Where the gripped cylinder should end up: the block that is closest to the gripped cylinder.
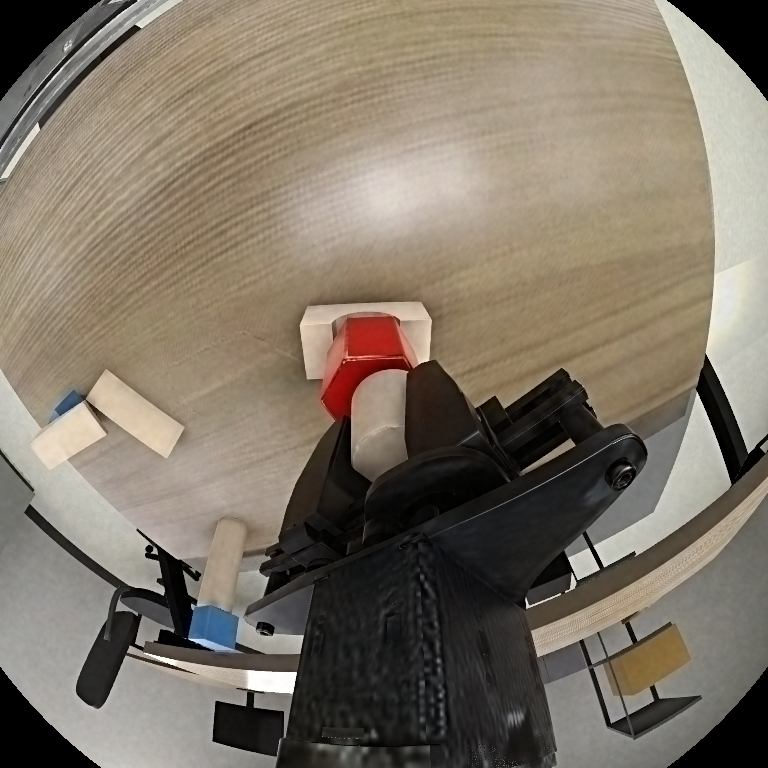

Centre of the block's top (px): (375, 401)
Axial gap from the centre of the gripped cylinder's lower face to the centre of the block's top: 3 mm
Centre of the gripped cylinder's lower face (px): (391, 402)
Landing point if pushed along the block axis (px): (390, 398)

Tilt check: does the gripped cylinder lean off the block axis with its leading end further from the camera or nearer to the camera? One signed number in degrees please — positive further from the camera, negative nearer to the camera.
0

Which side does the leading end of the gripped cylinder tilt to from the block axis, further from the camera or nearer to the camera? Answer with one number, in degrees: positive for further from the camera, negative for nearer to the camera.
0
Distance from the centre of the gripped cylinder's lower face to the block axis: 6 mm
